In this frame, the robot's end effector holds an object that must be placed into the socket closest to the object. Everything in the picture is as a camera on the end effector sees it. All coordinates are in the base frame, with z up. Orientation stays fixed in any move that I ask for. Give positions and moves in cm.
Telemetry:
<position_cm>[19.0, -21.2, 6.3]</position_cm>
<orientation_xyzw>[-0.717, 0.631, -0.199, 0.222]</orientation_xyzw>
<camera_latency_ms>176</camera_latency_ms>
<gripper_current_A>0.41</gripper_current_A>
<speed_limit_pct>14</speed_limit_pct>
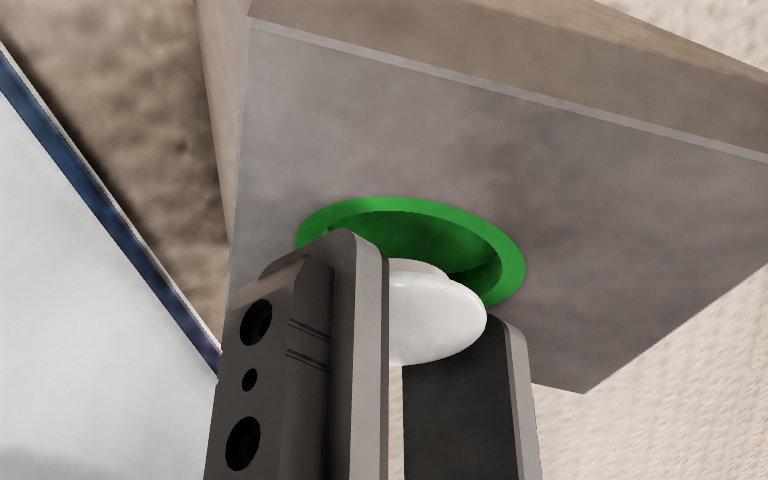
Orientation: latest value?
[-0.717, 0.631, -0.199, 0.222]
